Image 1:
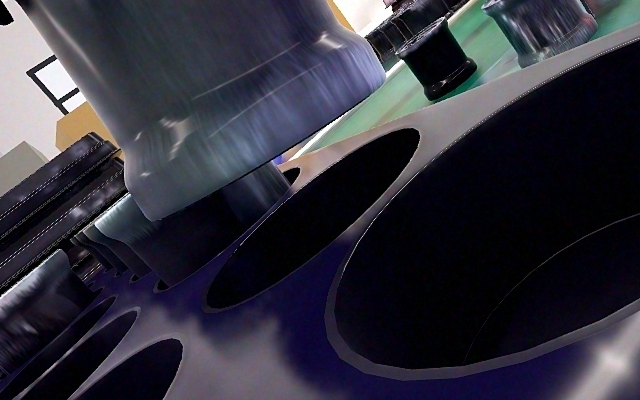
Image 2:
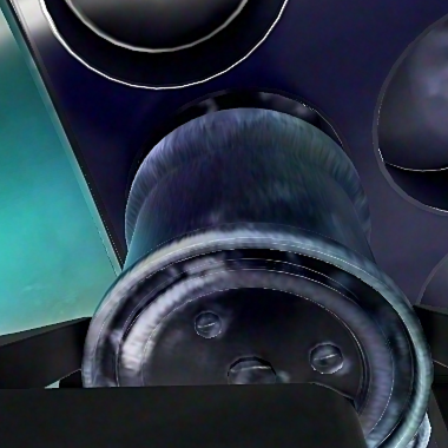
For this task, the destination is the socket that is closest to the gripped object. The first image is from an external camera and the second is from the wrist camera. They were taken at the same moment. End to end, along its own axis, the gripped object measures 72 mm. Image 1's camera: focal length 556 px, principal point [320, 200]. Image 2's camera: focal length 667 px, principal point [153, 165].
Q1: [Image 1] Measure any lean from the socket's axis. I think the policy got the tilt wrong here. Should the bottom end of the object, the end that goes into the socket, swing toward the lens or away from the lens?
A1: away
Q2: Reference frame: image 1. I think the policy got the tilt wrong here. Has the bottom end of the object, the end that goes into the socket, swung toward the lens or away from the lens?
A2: toward
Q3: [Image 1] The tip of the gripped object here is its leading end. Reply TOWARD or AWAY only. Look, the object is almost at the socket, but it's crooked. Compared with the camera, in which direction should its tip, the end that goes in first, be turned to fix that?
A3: AWAY
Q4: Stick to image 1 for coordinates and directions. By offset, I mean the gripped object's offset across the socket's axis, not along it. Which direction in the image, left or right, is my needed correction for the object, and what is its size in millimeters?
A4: Left, 2 mm
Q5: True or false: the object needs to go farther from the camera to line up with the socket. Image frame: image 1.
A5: True
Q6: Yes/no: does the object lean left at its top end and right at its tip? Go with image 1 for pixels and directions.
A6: no
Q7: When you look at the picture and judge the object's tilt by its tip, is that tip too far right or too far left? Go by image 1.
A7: The tip is too far left.
